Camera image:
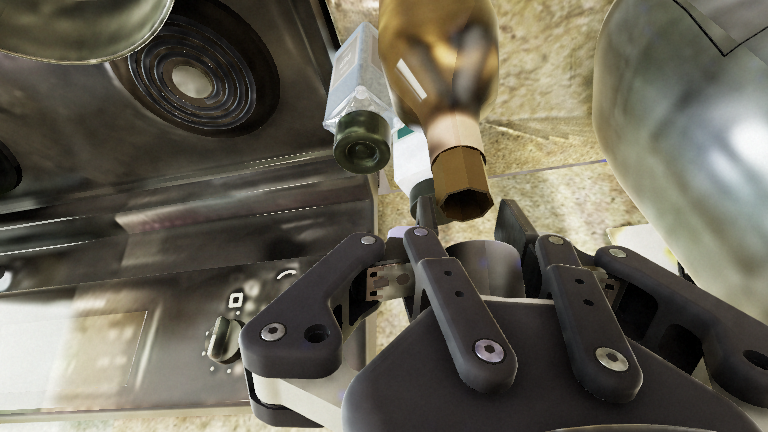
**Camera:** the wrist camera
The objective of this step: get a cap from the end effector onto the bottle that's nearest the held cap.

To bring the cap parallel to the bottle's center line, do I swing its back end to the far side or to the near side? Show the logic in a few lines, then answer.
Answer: Leading end at (477, 256)
10 mm back along its center line: (479, 280)
If it were straight, that would be at (481, 279)
The difference has a component of 1.0 px to the far side
At about 1.2 px/mm, that's 1.0 / 1.2 = 0.8 mm
Its back end leans asin(0.8 / 10) = 5° that way, so its leading end points to the near side
Final answer: Near side

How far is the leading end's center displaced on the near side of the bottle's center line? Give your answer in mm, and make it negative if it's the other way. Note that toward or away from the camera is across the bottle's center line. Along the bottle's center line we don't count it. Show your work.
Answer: Leading end at (477, 256), bottle at (465, 205)
Gap along the axis ≈ 28.8 mm
Pushed straight on, it lands at (466, 199)
Its miss has a component of 5.6 px to the near side
Scale that way ≈ 1.39 px/mm
Offset = 5.6 / 1.39 = 4.0 mm
Final answer: 4.0

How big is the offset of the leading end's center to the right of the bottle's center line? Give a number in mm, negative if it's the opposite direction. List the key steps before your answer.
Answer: Leading end at (477, 256), bottle at (465, 205)
Gap along the axis ≈ 28.8 mm
Pushed straight on, it lands at (466, 199)
Its miss has a component of 2.5 px right
Scale that way ≈ 2.3 px/mm
Offset = 2.5 / 2.3 = 1.1 mm
Final answer: 1.1

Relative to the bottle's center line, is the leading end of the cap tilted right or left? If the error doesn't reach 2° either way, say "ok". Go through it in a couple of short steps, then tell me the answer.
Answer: Leading end at (477, 256)
10 mm back along its center line: (479, 280)
If it were straight, that would be at (481, 279)
The difference has a component of 2.5 px left
At about 2.74 px/mm, that's 2.5 / 2.74 = 0.9 mm
Its back end leans asin(0.9 / 10) = 5° that way, so its leading end points right
Final answer: Right

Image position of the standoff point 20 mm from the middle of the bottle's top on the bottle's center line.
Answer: (472, 243)
